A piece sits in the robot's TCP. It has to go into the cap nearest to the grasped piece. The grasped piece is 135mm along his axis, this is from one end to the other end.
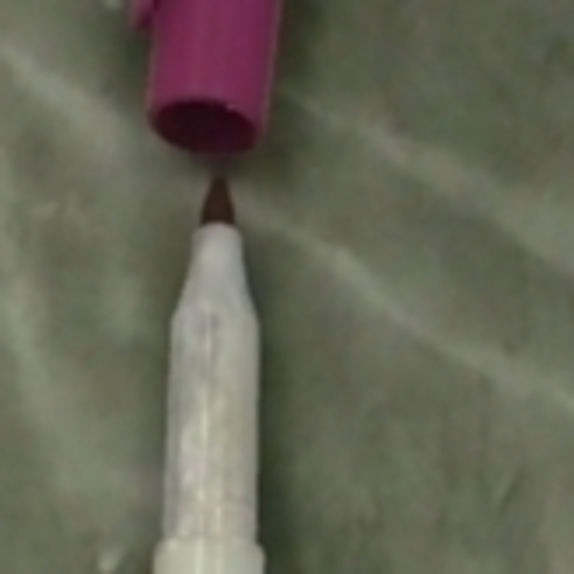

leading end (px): (219, 177)
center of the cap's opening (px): (205, 127)
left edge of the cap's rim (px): (153, 120)
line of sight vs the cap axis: 64°
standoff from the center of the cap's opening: 0.34 cm
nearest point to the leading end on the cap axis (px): (201, 166)
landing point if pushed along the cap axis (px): (223, 139)
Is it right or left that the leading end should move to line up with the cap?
left
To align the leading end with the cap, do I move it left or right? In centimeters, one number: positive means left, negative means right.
0.17
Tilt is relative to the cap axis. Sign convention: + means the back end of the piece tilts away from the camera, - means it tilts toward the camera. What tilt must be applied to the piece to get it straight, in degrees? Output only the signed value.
+7
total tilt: 8°
